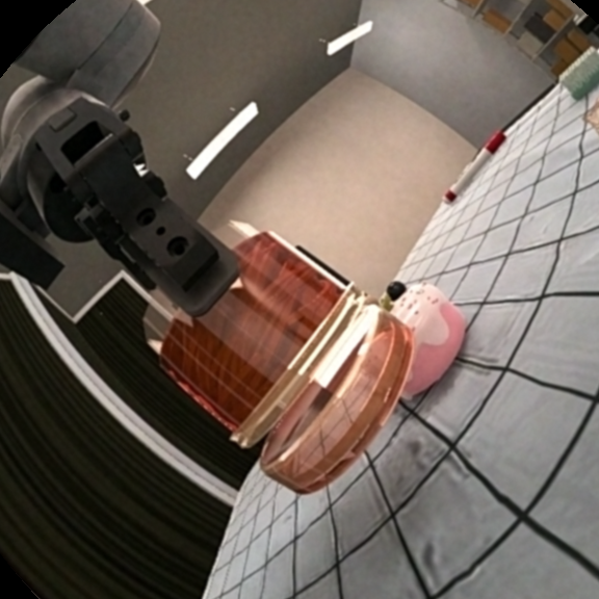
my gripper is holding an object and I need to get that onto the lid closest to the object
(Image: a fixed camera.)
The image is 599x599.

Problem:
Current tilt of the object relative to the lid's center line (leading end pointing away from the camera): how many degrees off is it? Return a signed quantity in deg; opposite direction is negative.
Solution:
-0.7
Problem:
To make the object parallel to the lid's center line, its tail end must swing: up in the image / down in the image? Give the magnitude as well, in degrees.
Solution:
2.6 degrees down
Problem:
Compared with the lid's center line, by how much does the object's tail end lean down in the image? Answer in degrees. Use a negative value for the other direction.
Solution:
-2.6
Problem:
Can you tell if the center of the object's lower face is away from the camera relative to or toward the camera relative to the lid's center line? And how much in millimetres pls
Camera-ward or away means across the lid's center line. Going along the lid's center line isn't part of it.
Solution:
Unclear from this view: somewhere between 14.0 mm away and 25.0 mm away. I'd look again from closer, or from another side.
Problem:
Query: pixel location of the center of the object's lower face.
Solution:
(303, 370)
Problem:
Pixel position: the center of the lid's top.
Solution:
(313, 383)
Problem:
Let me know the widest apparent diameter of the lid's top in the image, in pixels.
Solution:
201
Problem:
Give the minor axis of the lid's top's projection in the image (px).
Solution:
37
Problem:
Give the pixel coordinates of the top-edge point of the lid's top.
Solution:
(367, 304)
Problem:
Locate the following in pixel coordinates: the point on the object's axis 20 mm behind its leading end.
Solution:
(266, 341)
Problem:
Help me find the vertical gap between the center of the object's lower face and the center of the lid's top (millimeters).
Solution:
4.4
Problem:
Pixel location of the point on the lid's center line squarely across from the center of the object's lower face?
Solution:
(303, 377)
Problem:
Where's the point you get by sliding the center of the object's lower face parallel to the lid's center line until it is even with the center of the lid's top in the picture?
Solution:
(311, 376)
